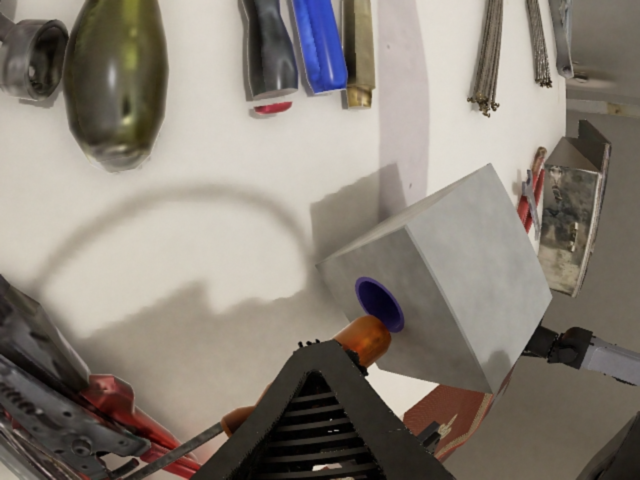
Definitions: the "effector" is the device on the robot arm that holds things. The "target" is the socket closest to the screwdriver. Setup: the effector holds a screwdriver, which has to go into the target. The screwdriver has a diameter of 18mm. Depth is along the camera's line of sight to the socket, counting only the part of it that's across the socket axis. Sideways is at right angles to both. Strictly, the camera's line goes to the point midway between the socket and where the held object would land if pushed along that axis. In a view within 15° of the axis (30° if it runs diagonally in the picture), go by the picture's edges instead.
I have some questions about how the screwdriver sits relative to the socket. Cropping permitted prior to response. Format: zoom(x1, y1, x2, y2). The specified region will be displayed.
zoom(300, 230, 450, 380)
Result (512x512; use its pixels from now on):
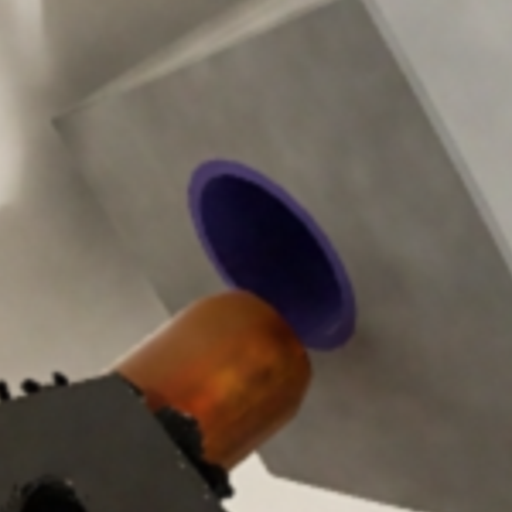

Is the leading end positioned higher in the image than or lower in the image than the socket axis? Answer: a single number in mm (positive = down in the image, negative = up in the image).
7.2

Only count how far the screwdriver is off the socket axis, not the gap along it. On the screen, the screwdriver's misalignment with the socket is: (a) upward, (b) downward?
(b) downward

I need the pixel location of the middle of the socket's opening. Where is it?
(268, 258)

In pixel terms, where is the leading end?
(267, 339)

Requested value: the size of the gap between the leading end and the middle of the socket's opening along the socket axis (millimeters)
6.3 mm

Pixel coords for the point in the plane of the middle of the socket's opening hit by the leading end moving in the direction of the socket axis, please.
(305, 307)

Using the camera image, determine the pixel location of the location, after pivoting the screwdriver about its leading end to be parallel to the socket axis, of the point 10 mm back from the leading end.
(202, 393)
